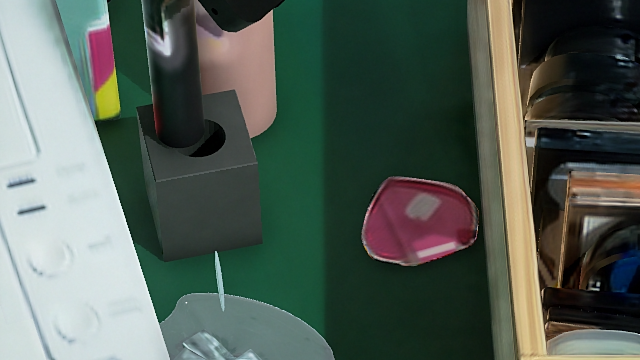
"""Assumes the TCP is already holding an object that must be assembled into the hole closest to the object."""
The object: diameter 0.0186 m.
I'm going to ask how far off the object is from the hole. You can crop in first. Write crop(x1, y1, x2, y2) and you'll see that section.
crop(60, 10, 260, 210)
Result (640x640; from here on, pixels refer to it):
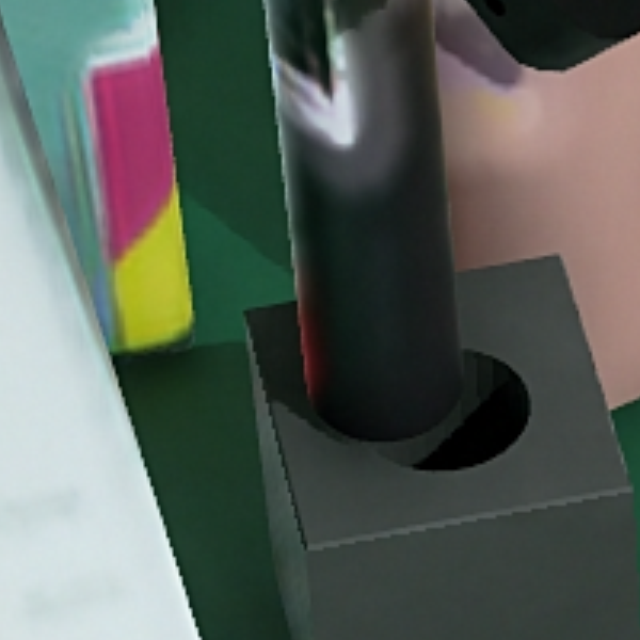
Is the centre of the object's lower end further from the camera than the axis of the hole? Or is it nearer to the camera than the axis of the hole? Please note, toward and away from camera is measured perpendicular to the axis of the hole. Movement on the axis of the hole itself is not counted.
further
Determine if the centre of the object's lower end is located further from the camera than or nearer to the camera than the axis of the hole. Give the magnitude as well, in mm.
further, 3.0 mm
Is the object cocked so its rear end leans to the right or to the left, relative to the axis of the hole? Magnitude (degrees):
0 degrees
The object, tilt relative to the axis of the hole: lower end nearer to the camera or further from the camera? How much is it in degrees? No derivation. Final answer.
0 degrees
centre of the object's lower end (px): (386, 390)
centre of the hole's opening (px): (443, 409)
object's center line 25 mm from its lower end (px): (371, 237)
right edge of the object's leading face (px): (464, 383)
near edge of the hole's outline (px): (449, 471)
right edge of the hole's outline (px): (530, 401)
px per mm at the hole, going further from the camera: 5.9
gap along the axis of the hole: 1.1 mm
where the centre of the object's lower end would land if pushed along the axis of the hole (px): (387, 396)
